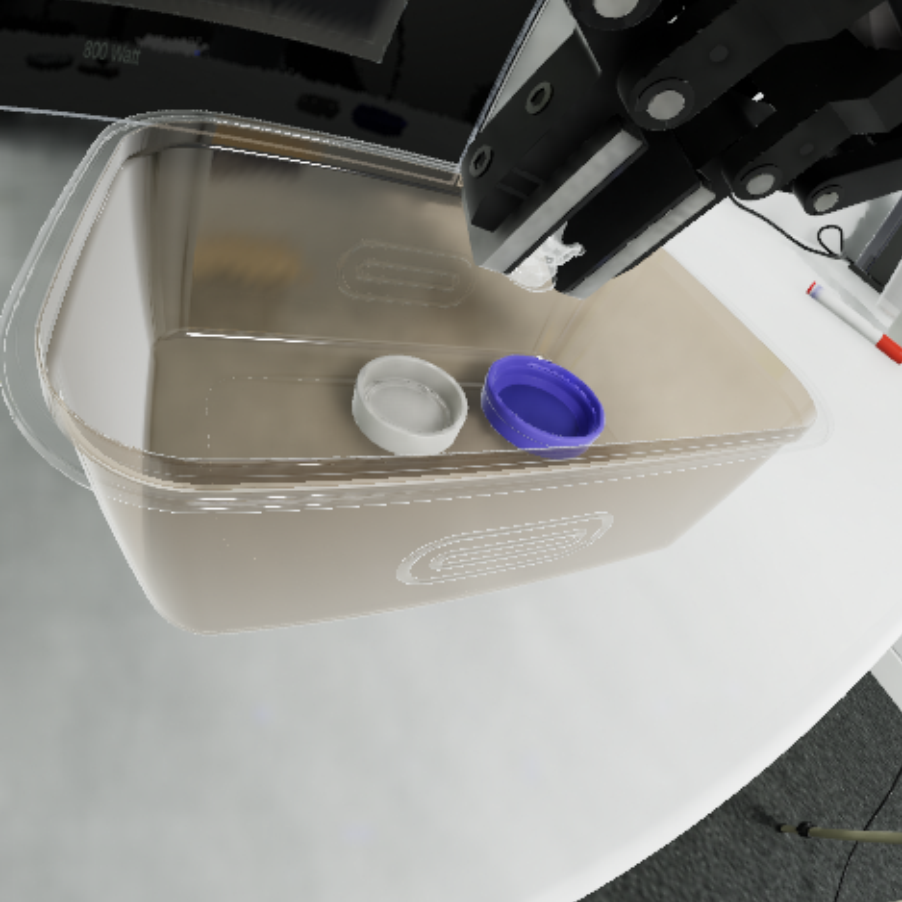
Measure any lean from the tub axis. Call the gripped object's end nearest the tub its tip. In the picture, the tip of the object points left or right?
left

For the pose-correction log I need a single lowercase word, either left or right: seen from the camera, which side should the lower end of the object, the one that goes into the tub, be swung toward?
right

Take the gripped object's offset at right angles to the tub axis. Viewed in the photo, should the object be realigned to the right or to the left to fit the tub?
Left

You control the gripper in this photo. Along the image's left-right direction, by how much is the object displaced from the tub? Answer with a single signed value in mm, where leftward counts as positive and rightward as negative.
-2 mm

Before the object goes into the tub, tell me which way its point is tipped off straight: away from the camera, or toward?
Away

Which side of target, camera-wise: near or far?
Near.

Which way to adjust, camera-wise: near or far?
Far.

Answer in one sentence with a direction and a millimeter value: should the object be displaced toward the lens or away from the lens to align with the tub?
It should be displaced 4 mm away from the lens.
